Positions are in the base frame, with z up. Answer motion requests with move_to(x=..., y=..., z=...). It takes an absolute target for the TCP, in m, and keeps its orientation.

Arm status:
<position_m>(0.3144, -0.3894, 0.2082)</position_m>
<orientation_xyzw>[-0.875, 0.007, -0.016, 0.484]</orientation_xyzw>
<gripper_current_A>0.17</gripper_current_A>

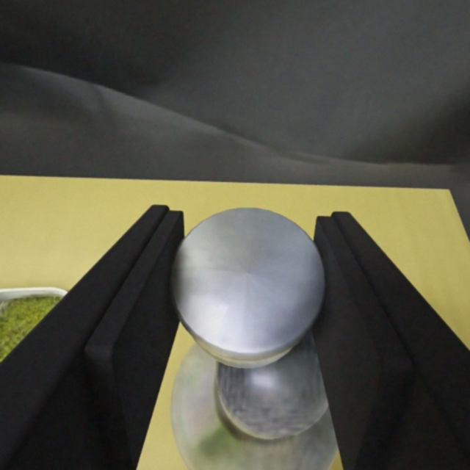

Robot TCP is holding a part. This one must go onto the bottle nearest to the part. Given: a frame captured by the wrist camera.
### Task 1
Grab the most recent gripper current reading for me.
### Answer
0.17 A
